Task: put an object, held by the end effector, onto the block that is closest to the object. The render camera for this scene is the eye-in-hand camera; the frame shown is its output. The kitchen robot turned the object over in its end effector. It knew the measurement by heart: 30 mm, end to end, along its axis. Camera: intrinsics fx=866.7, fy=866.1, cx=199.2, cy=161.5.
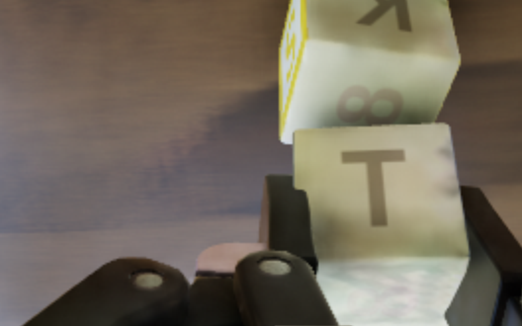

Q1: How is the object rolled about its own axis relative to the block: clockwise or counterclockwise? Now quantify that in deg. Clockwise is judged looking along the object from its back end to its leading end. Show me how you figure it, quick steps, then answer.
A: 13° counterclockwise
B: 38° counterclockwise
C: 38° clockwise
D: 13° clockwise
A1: Across its leading end, its midline runs from (294, 173) to (442, 169)
Matched to the block, that would run from (295, 163) to (438, 179)
So it's rolled about 13° counterclockwise
Final answer: A

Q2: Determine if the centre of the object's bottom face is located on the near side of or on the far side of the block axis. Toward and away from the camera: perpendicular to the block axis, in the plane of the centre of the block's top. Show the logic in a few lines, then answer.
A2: Leading end at (367, 171), block at (365, 105)
Gap along the axis ≈ 2.7 mm
Pushed straight on, it lands at (366, 161)
Its miss has a component of 55.7 px to the far side
Scale that way ≈ 3.45 px/mm
Offset = 55.7 / 3.45 = 16.1 mm
Final answer: far side

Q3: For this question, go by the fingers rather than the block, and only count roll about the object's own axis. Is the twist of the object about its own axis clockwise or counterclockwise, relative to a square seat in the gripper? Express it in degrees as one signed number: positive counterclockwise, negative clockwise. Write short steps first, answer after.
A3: Across its leading end, its midline runs from (294, 173) to (442, 169)
Square in the fingers, that would run from (294, 166) to (440, 176)
So it's rolled about 9° counterclockwise
Final answer: 9

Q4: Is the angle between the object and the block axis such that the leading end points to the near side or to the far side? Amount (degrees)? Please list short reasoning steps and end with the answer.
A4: If it were straight, the object would be seen about 48° from end-on
It's seen about 52° from end-on
Its back end leans 52 - 48 = 4° to the far side, so its leading end points to the near side
Final answer: near side, 4°

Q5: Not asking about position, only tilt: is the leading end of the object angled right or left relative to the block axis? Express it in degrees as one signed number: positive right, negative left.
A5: 0

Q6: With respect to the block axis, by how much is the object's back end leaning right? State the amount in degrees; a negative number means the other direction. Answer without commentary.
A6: 0

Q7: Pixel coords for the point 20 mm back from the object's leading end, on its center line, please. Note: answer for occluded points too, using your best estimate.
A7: (374, 253)

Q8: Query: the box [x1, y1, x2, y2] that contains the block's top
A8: [277, 38, 464, 165]

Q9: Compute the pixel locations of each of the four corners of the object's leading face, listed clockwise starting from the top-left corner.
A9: (291, 125), (450, 120), (435, 212), (296, 215)

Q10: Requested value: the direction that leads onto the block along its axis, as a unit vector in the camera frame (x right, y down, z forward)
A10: [0.08, -0.74, 0.67]

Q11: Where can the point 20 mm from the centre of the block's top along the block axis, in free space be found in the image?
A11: (371, 183)

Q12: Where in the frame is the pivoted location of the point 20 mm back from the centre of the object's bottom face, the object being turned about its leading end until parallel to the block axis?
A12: (373, 249)
